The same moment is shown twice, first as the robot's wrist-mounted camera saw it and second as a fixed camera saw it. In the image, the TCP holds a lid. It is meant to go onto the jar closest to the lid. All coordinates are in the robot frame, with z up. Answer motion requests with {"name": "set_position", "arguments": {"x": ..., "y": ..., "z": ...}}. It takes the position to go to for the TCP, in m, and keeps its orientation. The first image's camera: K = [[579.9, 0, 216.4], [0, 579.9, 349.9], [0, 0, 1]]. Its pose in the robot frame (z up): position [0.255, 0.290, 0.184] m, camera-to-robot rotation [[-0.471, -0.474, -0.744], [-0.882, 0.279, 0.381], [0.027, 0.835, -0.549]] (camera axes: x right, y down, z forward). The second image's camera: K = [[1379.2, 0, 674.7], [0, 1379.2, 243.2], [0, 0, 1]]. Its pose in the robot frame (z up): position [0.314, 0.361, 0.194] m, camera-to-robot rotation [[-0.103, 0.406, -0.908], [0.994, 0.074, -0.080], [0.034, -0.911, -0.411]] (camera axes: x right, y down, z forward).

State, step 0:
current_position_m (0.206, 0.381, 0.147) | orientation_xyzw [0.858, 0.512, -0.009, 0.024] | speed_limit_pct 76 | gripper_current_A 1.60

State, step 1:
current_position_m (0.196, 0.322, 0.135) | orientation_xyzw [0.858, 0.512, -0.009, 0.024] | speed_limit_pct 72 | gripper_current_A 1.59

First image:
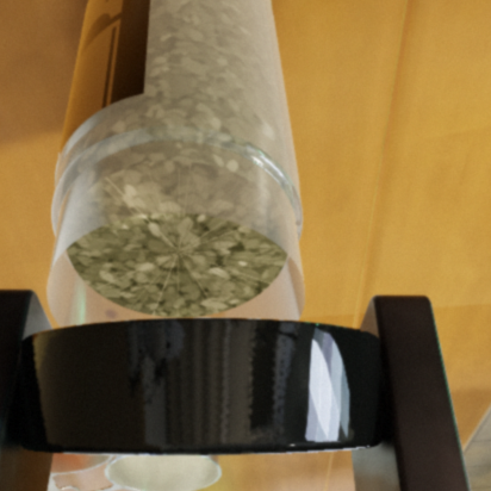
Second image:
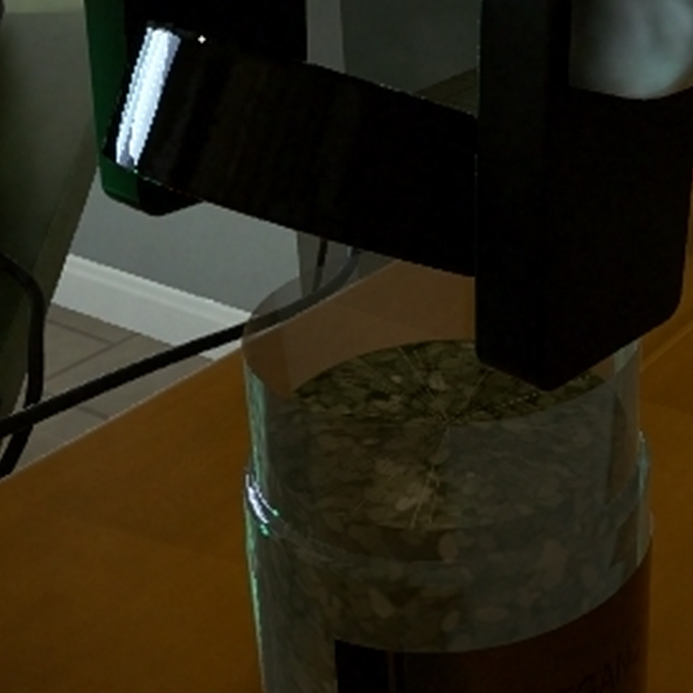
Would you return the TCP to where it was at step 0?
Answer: {"name": "set_position", "arguments": {"x": 0.206, "y": 0.381, "z": 0.147}}
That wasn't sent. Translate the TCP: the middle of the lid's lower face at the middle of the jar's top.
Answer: {"name": "set_position", "arguments": {"x": 0.191, "y": 0.329, "z": 0.111}}
